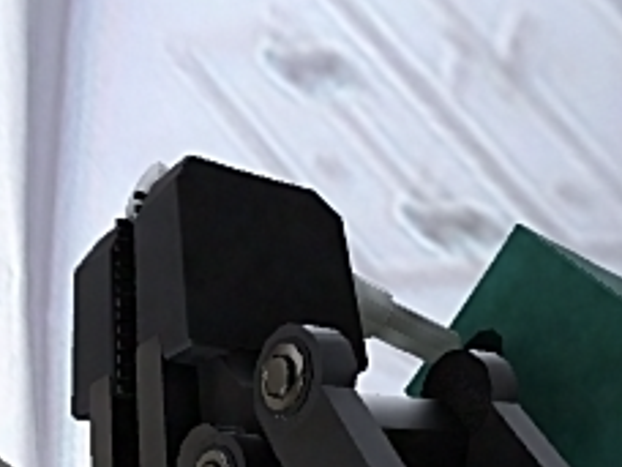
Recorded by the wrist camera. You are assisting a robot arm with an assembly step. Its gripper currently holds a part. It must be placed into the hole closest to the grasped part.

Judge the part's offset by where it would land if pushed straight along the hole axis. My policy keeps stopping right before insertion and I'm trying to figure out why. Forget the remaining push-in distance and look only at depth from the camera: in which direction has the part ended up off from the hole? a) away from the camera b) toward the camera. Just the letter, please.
a
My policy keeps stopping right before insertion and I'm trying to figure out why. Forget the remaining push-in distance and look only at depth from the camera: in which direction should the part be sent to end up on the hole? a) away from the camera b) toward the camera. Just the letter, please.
b
